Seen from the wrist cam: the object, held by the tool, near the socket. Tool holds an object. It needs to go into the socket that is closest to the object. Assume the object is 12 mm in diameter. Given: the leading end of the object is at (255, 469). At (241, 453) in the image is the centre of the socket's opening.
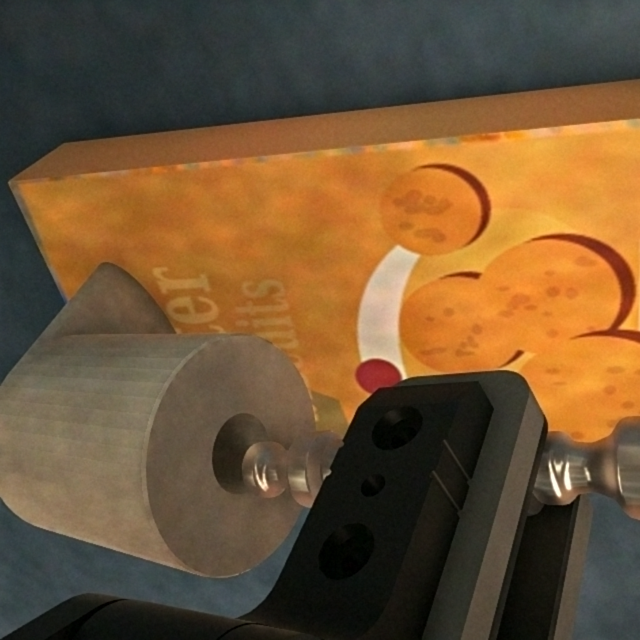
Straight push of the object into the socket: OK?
Not yet. Swing the object's back end 6° down in the image, pivoting on its leading end. Shift the object 2.3 mm up in the image and 3.3 mm towards the camera. Then push it straight in.
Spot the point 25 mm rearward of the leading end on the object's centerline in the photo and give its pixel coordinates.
(378, 468)
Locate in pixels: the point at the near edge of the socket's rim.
(212, 449)
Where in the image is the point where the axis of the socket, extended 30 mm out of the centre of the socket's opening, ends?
(393, 474)
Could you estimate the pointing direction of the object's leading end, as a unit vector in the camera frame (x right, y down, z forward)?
[-0.78, 0.13, 0.61]
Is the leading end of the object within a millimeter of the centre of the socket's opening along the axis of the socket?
Yes
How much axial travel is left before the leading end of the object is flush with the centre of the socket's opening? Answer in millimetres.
0.6 mm
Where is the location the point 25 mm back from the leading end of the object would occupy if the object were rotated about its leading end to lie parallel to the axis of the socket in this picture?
(377, 488)
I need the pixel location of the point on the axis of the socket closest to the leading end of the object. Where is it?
(244, 453)
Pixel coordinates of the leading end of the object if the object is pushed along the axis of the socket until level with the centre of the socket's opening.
(253, 469)
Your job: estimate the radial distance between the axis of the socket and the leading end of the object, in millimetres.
4.0
